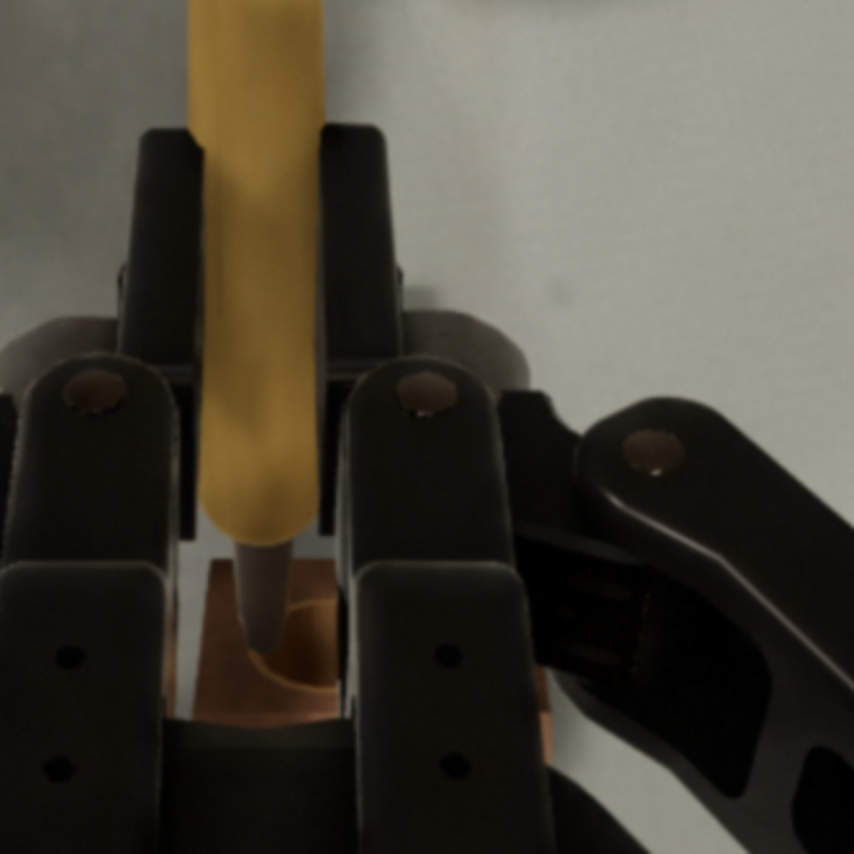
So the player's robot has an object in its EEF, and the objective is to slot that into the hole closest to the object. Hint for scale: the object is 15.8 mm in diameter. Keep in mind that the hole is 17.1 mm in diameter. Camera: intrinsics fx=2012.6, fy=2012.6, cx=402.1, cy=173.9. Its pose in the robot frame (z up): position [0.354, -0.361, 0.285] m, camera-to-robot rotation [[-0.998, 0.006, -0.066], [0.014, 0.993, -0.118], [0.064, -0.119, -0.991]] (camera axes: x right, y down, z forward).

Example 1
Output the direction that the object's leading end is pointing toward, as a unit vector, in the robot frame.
[-0.01, 0.85, -0.53]
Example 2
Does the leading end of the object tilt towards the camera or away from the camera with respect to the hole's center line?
away
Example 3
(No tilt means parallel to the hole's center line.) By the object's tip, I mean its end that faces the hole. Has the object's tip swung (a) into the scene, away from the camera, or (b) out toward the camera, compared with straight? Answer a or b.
a
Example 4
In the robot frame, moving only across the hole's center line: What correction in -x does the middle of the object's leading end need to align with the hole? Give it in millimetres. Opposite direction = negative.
+7.6
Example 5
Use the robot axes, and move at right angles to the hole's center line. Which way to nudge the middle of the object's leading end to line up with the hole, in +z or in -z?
-z
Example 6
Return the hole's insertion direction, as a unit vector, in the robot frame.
[0.00, 0.89, -0.46]
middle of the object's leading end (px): (264, 645)
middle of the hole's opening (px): (331, 644)
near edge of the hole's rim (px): (332, 688)
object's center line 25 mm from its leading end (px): (261, 458)
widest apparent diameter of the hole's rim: 150 px
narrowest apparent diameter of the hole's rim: 84 px
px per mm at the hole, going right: 8.8
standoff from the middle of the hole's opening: 1.2 mm
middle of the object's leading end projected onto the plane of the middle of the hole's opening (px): (264, 654)
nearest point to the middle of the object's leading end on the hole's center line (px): (331, 635)
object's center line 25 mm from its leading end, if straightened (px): (262, 447)
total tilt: 5°
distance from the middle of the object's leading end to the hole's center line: 7.8 mm
